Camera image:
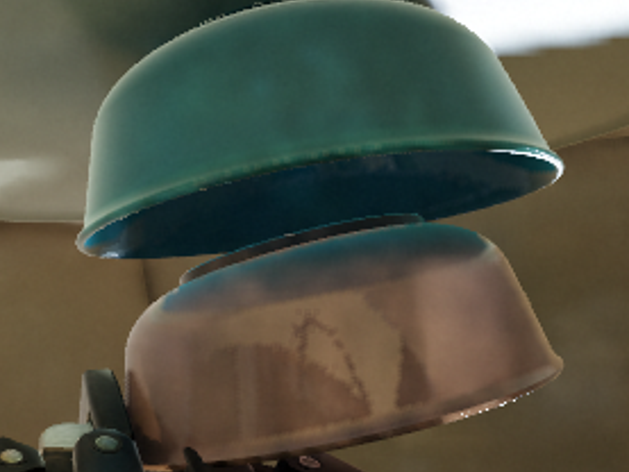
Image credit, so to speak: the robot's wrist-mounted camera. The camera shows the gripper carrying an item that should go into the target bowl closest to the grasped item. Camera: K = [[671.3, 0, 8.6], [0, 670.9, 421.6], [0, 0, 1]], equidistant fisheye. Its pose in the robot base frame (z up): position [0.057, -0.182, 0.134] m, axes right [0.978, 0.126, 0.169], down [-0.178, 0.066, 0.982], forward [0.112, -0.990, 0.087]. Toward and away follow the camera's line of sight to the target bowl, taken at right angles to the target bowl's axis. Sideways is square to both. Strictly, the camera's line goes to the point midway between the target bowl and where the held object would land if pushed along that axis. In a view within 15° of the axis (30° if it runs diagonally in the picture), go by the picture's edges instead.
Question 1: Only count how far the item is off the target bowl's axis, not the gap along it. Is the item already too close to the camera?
No
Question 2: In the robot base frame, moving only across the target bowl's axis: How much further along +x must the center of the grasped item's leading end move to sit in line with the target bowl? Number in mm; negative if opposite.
-1
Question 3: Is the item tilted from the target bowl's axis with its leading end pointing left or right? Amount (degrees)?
5 degrees left
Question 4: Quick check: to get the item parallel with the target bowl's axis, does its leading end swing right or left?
Right
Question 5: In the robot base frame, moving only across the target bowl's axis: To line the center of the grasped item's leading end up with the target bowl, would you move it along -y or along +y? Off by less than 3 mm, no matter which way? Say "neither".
+y
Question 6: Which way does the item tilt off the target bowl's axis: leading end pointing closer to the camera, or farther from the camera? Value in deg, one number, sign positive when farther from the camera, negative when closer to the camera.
+1
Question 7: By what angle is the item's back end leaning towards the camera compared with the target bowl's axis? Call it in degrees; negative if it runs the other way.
+1
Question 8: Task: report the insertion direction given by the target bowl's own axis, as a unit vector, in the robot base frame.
[0.00, 0.00, -1.00]
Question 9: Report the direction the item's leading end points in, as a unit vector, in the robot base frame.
[-0.07, -0.07, -1.00]
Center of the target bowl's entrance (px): [321, 213]
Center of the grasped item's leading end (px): [300, 249]
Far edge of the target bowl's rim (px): [322, 239]
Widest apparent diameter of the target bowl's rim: 474 px
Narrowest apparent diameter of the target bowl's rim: 77 px
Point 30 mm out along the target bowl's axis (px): [343, 341]
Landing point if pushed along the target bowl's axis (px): [296, 224]
